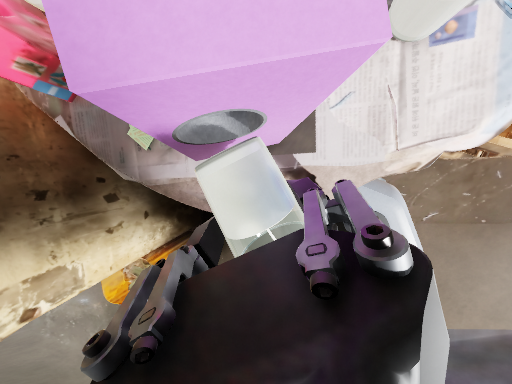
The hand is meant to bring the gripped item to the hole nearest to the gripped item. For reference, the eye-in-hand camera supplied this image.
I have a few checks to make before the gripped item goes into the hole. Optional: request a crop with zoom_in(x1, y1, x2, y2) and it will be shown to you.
zoom_in(110, 90, 350, 330)
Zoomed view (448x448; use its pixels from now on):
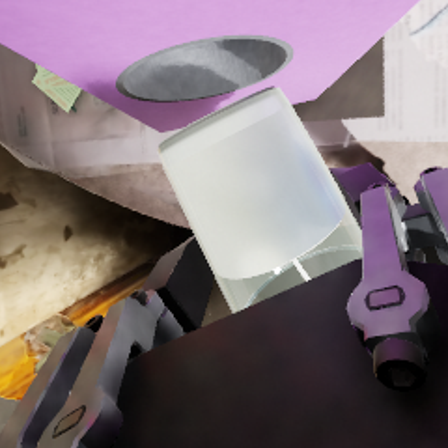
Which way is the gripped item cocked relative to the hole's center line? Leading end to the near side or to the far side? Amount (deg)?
Near side, 7°
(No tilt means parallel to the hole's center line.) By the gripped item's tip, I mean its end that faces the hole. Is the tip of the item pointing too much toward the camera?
Yes
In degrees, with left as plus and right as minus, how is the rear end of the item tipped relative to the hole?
-14°
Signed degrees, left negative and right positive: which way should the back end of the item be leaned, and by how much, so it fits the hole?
-14°
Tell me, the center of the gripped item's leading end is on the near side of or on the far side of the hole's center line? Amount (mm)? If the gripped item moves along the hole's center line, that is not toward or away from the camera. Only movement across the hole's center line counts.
Can't tell exactly from this view: probably between 1.0 mm to the near side and 9.0 mm to the far side. I'd look again from closer, or from another side.
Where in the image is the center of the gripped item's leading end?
(217, 116)
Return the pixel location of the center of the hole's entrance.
(209, 75)
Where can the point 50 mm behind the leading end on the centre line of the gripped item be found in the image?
(274, 224)
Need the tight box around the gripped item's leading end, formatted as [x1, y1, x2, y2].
[154, 83, 277, 146]
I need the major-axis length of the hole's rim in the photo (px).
166 px
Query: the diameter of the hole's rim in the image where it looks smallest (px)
53 px
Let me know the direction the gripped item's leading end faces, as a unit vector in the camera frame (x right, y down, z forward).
[-0.45, -0.87, -0.21]
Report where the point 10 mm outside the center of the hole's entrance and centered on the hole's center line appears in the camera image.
(215, 101)
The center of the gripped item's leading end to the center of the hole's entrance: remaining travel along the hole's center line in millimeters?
14.6 mm
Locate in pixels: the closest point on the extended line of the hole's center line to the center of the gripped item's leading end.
(218, 113)
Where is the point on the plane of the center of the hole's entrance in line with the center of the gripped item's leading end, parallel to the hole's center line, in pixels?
(208, 78)
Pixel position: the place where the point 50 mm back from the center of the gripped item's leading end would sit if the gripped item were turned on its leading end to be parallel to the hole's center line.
(247, 238)
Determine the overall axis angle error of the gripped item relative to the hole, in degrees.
16°
